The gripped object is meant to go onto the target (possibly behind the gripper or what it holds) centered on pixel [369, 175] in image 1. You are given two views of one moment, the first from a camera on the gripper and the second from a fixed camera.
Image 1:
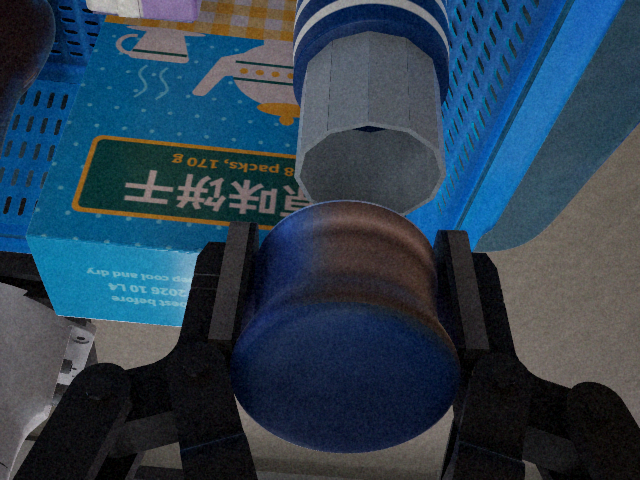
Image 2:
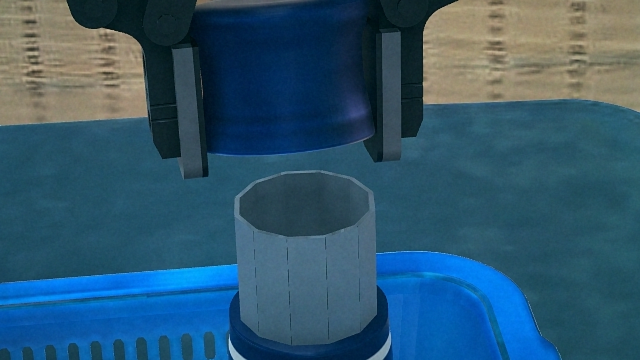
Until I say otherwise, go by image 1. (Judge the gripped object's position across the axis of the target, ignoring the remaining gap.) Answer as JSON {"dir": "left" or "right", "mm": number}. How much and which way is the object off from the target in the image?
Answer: {"dir": "left", "mm": 5.9}
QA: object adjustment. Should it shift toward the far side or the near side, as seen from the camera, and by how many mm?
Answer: Near side, 9.5 mm
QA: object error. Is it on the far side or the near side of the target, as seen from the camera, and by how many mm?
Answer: Far side, 9.5 mm
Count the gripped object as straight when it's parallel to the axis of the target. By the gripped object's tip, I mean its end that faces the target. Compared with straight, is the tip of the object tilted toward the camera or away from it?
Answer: The tip is tilted 18° away from the camera.
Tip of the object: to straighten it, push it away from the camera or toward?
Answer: Toward
